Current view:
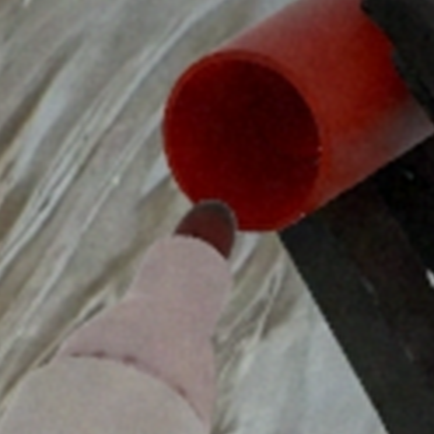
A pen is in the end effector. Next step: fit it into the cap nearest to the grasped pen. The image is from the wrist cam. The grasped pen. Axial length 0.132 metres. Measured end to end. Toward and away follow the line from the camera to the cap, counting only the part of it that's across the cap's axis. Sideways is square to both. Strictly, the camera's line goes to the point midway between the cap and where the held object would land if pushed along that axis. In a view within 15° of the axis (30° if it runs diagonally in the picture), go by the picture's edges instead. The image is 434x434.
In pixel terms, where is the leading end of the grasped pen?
[219, 207]
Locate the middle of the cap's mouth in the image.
[243, 143]
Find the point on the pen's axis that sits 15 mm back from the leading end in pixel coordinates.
[160, 331]
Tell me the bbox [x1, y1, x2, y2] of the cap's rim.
[171, 62, 317, 221]
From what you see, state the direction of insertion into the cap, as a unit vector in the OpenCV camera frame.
[0.53, -0.45, 0.72]
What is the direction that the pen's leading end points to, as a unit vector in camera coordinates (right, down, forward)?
[0.35, -0.74, 0.57]
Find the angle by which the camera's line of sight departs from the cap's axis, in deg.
32
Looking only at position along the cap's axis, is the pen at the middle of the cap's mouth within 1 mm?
no
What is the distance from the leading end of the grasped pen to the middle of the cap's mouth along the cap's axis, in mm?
9
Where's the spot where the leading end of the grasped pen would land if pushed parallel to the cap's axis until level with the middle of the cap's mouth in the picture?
[271, 171]
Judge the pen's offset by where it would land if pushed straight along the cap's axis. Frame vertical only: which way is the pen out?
Toward the bottom
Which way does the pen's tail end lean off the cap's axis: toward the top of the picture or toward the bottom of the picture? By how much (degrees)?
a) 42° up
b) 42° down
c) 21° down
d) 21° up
c
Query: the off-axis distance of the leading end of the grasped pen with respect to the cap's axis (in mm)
3
